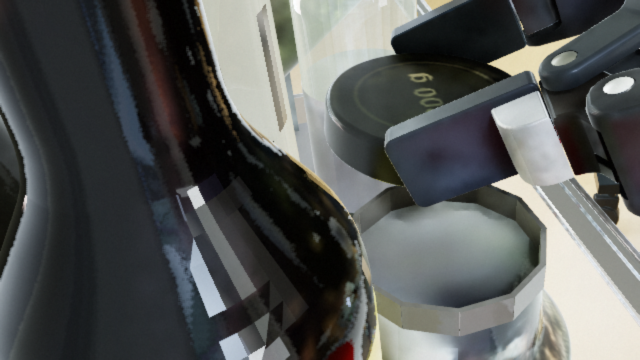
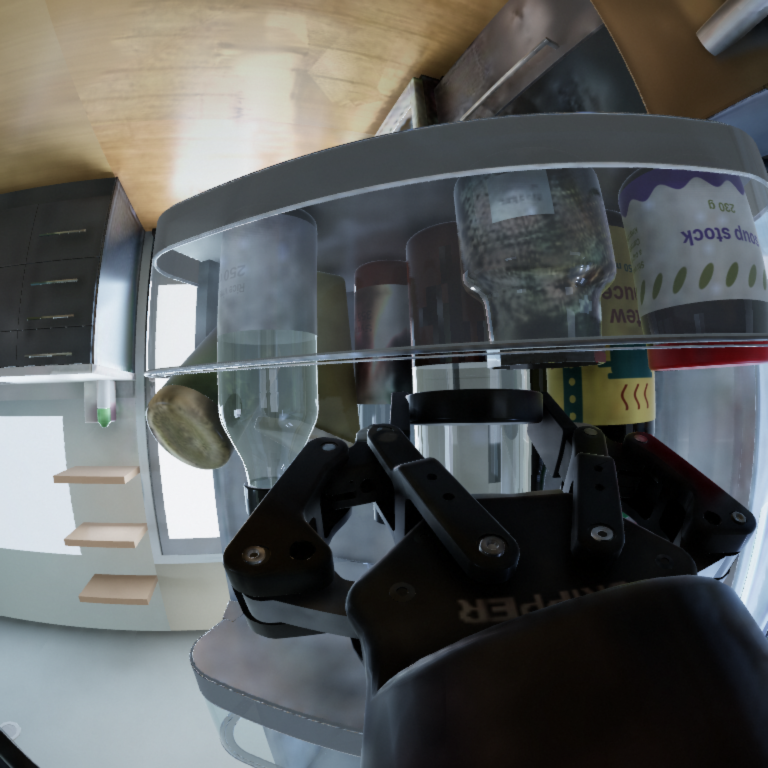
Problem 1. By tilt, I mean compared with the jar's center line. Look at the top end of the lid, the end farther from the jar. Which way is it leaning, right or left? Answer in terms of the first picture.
Right

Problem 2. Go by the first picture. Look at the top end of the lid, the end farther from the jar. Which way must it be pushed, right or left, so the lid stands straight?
Left

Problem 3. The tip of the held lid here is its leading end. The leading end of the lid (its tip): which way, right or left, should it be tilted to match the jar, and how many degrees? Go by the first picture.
Right, 6.1°

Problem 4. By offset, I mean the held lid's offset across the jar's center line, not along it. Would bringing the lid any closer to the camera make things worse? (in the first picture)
No

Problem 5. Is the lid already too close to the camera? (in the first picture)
No

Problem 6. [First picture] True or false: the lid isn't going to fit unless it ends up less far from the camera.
True

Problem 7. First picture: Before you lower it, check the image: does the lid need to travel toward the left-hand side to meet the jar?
No

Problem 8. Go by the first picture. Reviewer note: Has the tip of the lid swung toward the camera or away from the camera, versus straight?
The tip has swung 1.6° toward the camera.

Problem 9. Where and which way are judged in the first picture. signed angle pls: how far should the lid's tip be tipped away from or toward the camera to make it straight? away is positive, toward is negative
+1.6°
